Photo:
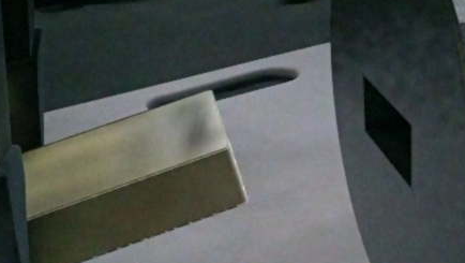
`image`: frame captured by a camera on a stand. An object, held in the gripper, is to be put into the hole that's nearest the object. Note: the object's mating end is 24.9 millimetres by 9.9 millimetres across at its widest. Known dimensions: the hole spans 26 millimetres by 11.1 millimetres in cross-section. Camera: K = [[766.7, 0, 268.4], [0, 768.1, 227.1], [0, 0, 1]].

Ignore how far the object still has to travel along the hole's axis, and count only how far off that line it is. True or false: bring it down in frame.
True
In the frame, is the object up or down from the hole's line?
It's up from the line in the frame.
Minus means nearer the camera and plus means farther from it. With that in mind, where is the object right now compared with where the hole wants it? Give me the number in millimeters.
-8.0 mm
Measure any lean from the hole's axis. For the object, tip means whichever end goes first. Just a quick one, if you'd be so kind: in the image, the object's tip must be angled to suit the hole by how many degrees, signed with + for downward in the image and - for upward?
+10.0°
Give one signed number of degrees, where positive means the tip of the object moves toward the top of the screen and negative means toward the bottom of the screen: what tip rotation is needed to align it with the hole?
-10.0
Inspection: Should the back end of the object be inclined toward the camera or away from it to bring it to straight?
The back end should be inclined 5.3° toward the camera.
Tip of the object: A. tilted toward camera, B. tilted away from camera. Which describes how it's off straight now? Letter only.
A
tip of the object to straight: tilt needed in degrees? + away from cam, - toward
+5.3°
